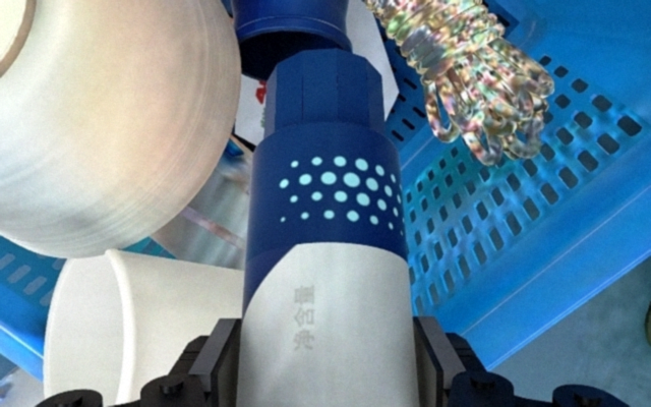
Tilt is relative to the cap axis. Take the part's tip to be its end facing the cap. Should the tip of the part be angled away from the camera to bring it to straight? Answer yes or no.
no

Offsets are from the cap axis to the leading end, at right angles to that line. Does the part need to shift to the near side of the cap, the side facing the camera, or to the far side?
far

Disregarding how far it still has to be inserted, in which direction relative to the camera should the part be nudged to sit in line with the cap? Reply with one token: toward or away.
away

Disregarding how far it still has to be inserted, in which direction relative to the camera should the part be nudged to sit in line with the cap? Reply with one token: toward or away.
away

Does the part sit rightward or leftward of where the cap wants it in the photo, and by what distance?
Rightward, 13 mm

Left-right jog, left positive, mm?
13 mm
